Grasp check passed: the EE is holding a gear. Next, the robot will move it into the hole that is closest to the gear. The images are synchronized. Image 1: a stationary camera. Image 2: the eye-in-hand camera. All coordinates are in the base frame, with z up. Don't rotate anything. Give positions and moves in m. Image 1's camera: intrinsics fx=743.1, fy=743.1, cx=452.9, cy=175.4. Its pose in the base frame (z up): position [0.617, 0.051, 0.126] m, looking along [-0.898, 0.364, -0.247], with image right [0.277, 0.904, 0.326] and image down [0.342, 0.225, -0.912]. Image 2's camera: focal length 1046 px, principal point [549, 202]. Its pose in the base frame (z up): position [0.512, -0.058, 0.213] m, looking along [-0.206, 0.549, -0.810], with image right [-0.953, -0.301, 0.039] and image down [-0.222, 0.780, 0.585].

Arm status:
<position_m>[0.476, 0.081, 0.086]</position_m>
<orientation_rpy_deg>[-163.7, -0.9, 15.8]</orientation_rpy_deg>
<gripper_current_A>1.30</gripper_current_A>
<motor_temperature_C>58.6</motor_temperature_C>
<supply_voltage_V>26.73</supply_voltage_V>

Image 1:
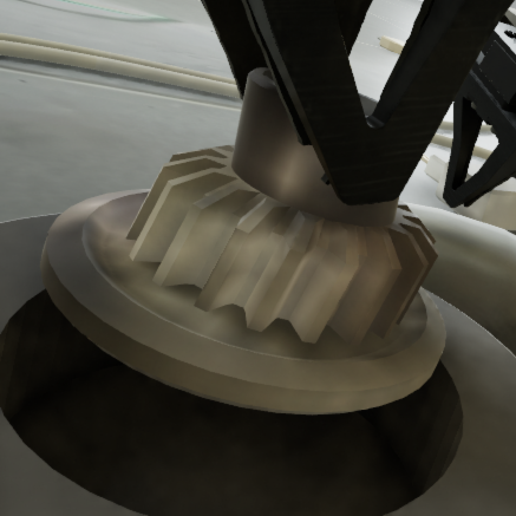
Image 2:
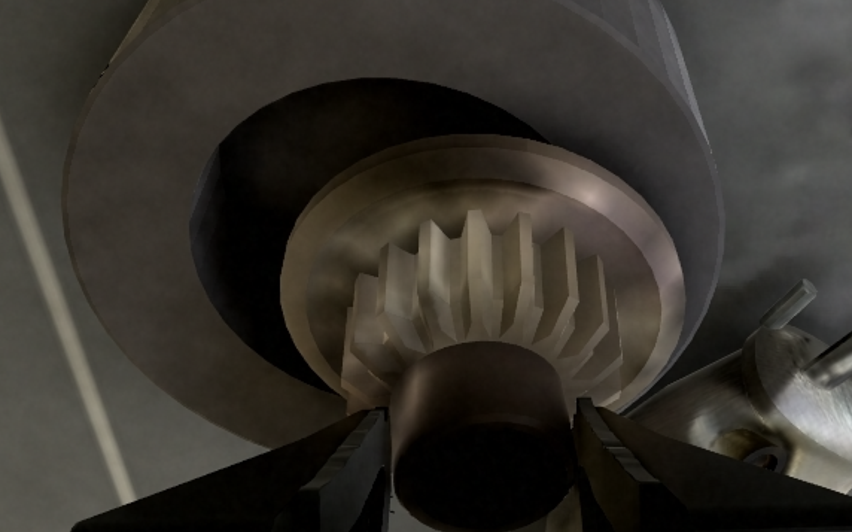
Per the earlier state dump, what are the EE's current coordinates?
[0.476, 0.081, 0.086]
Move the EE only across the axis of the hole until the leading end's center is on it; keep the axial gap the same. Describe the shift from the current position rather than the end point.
[0.018, 0.000, 0.000]
